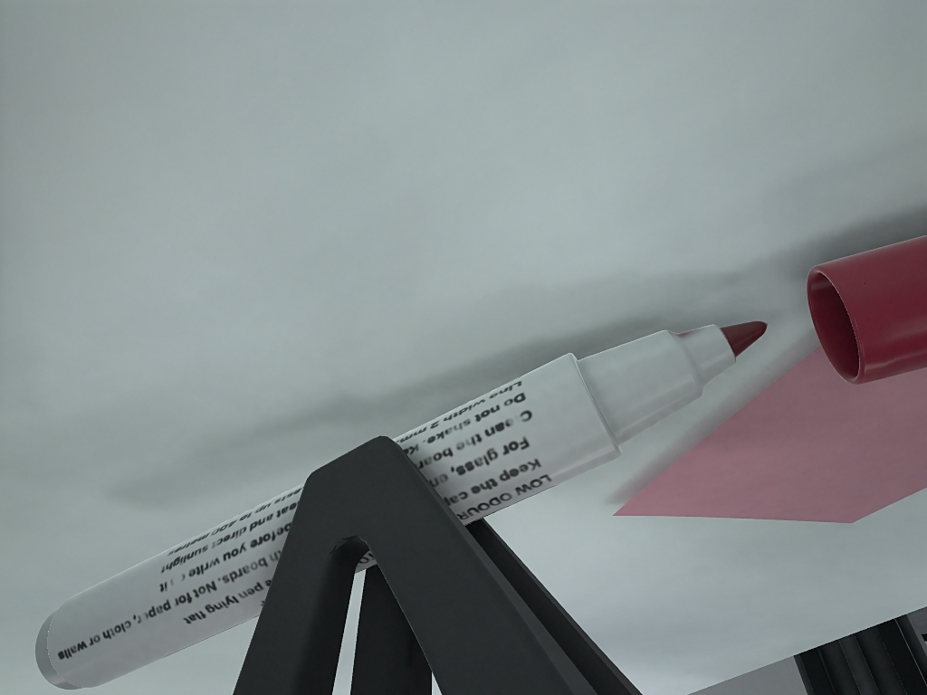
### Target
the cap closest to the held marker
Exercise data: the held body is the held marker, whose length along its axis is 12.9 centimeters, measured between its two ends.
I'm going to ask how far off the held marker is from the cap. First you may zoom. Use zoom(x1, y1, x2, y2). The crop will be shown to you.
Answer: zoom(490, 150, 910, 570)
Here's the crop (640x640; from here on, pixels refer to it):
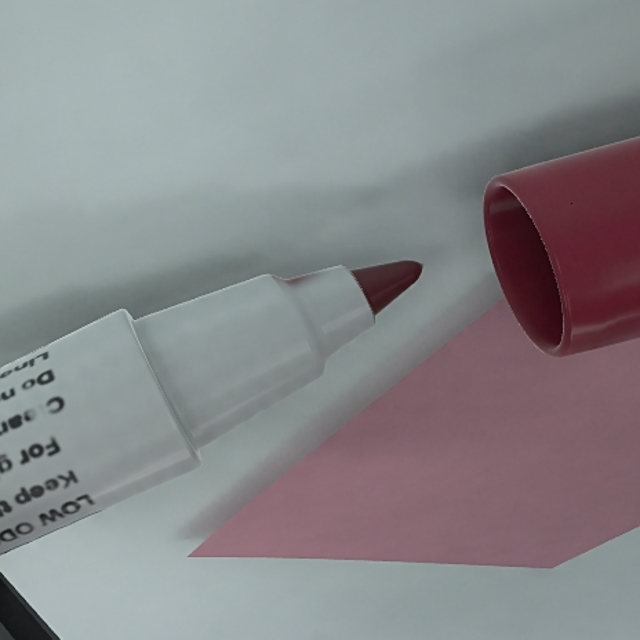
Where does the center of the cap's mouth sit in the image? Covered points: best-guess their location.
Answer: [520, 267]
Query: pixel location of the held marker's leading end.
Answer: [424, 263]
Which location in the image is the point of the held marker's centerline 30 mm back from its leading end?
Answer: [116, 407]
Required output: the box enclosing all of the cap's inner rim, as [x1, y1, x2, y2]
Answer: [485, 187, 561, 348]
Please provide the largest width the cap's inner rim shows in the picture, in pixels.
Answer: 169 px
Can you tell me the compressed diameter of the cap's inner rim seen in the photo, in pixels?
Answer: 52 px
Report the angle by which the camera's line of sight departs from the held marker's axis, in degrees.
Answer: 77°
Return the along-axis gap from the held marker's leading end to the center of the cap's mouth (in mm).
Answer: 6.1 mm
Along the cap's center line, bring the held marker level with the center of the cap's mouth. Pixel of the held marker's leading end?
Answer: [499, 243]
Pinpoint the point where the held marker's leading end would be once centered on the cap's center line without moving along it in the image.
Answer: [441, 288]
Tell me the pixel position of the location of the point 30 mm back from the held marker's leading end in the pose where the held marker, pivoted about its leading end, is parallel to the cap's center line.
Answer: [97, 353]
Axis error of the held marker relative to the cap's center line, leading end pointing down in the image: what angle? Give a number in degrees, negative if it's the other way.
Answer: -10
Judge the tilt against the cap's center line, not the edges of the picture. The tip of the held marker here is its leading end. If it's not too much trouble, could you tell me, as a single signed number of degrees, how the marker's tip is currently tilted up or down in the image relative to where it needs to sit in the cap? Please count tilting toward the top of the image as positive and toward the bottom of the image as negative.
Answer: +10°
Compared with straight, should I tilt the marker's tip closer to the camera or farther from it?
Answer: Closer to the camera.
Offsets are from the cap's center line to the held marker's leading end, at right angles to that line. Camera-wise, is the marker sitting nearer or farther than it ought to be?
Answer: farther
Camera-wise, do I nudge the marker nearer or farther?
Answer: nearer
